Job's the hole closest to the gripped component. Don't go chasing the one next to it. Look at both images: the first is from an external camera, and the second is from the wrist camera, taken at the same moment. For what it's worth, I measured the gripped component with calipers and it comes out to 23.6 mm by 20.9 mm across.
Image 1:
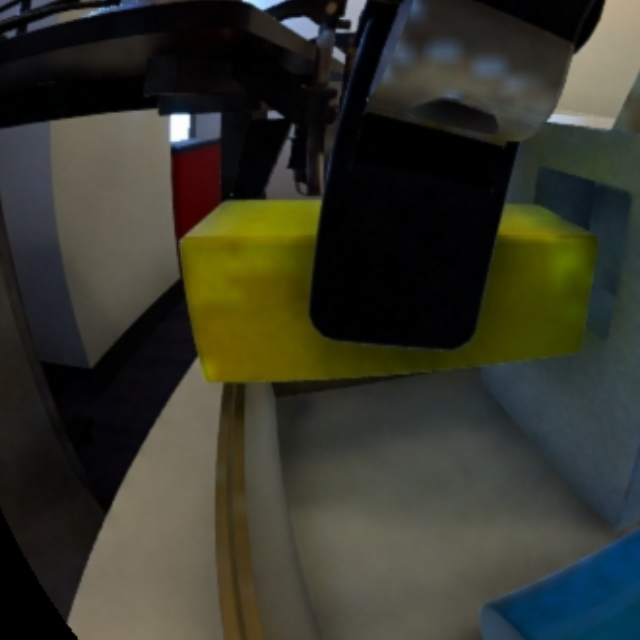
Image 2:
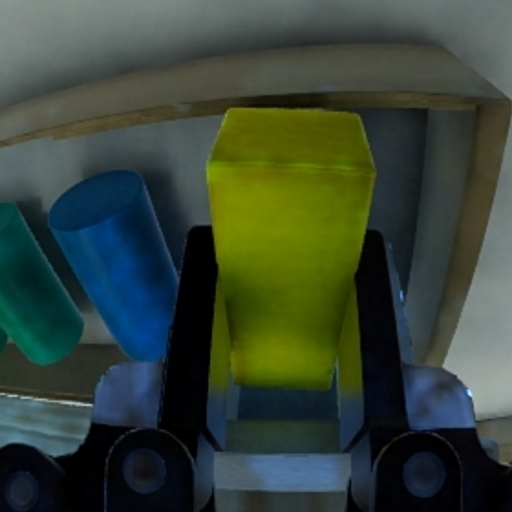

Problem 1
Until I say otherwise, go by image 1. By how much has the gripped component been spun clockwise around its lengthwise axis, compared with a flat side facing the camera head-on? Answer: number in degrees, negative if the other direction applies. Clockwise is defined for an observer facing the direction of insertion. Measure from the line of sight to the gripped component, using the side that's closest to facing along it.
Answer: 21
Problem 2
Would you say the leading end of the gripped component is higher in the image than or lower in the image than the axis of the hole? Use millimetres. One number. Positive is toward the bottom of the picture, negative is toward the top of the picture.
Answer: 4.9
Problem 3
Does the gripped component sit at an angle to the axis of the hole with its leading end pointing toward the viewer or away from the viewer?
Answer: Toward
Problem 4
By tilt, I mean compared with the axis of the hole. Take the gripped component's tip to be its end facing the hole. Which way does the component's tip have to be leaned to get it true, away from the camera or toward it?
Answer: Away
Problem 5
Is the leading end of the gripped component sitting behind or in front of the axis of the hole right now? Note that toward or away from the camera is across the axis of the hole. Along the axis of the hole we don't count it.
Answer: Behind
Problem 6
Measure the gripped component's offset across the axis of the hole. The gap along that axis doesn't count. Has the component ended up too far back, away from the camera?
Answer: Yes
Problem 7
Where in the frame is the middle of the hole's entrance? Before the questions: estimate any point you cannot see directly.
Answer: (569, 246)
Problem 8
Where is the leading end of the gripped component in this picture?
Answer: (559, 273)
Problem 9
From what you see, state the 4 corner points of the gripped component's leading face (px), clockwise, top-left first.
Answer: (539, 203), (602, 236), (583, 355), (528, 300)
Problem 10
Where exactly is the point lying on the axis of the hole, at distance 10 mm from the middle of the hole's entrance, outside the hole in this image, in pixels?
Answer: (520, 249)
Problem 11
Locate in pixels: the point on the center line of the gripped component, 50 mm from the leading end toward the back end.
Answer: (268, 282)
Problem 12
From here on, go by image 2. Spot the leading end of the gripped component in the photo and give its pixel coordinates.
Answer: (283, 354)
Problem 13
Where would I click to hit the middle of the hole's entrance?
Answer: (283, 374)
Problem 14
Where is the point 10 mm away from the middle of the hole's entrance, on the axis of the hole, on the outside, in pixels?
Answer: (279, 352)
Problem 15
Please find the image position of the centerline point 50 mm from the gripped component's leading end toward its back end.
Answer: (290, 186)
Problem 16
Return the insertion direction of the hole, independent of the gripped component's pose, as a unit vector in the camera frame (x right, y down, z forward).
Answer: [0.10, 0.68, 0.73]
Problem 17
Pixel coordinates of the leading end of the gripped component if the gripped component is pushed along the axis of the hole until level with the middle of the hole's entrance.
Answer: (283, 357)
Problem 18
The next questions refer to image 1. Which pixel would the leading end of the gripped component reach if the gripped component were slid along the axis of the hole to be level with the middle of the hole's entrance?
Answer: (566, 273)
